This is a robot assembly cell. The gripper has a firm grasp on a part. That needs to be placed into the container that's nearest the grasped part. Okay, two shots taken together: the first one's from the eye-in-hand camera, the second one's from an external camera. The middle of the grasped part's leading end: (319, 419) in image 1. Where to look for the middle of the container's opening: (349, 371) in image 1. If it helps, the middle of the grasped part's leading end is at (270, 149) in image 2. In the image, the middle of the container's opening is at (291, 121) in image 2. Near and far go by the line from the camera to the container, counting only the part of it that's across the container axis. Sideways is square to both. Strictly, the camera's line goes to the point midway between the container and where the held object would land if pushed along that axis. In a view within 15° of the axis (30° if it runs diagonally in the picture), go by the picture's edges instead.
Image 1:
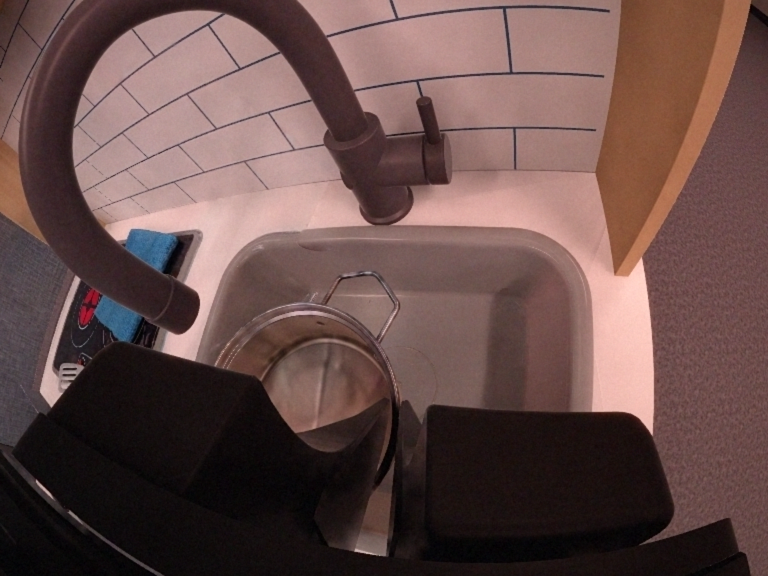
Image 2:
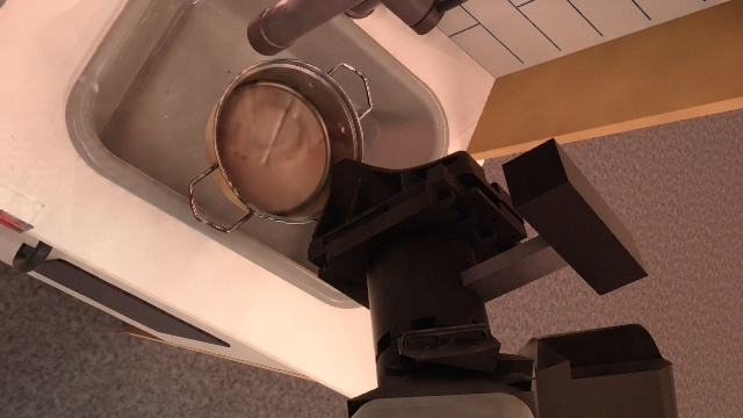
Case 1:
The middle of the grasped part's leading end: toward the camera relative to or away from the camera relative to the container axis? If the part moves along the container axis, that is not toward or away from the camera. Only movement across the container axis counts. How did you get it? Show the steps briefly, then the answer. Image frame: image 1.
Image 1: leading end at (319, 419), container at (349, 371)
Image 2: leading end at (270, 149), container at (291, 121)
Let g be the gap along the axis, d the offset away from image 1's camera, and s the offset downward in image 1
s ≈ 28.3 mm
In image 1 it looks 2.3 mm out along the axis: 0.44 g + 0.88 d - 0.16 s = 2.3
In image 2 it looks -18.8 mm out along the axis: 0.49 g - 0.44 d - 0.75 s = -18.8
Solving: g = 8.2 mm, d = 3.6 mm
So: Away
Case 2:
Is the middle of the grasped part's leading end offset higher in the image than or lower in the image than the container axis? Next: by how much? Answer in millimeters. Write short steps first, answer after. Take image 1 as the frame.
Leading end at (319, 419), container at (349, 371)
Gap along the axis ≈ 8.4 mm
Pushed straight in, it lands at (327, 420)
Its miss has a component of 53.5 px down in the image
Scale that way ≈ 1.89 px/mm
Offset = 53.5 / 1.89 = 28.3 mm
So: Lower, 28.3 mm
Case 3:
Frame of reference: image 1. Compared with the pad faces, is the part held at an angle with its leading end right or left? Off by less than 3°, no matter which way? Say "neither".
Right
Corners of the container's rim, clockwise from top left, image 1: (241, 242), (569, 238), (548, 563), (180, 457)
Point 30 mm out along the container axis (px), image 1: (322, 357)
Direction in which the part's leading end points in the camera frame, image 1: [0.30, 0.42, 0.85]
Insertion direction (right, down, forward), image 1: [0.30, 0.42, 0.86]
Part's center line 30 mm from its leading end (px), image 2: (292, 141)
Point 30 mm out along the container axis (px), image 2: (313, 112)
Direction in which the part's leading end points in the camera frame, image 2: [-0.55, 0.08, 0.83]
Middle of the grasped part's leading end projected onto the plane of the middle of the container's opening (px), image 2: (265, 151)
